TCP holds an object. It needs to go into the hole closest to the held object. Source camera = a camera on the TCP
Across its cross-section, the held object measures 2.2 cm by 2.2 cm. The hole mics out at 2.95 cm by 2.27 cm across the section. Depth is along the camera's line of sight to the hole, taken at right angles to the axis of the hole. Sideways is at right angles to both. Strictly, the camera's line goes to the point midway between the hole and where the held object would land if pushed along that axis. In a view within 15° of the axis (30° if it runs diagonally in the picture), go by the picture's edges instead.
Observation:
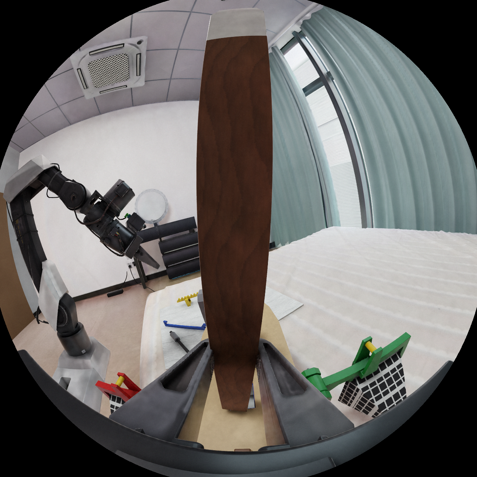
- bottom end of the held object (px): [236, 401]
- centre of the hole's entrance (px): [241, 396]
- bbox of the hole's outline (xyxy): [229, 382, 255, 410]
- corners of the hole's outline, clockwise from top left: [229, 385], [253, 382], [255, 407], [229, 410]
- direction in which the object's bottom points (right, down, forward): [-0.01, 0.96, 0.29]
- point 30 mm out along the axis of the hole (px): [234, 382]
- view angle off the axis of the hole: 30°
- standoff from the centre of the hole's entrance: 4.3 mm
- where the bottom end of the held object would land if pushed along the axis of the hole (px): [237, 402]

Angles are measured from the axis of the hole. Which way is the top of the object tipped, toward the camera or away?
toward

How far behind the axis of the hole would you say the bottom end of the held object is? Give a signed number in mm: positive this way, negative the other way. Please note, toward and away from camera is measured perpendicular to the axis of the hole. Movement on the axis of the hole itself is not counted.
-5.4

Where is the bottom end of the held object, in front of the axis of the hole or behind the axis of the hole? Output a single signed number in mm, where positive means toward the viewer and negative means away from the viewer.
5.4

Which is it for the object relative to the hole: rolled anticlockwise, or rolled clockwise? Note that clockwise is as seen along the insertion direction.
clockwise

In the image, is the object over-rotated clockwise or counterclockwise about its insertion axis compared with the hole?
clockwise

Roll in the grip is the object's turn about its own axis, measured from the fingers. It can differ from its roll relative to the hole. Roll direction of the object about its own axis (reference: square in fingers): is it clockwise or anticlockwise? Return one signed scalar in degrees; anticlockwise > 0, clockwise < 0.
-7

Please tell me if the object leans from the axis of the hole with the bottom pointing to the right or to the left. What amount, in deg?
left, 9°

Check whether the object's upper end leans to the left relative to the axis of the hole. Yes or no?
no

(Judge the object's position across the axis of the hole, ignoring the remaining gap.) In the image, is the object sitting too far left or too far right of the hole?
Left

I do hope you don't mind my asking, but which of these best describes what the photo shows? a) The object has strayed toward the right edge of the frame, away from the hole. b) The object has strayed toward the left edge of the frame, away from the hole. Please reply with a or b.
b
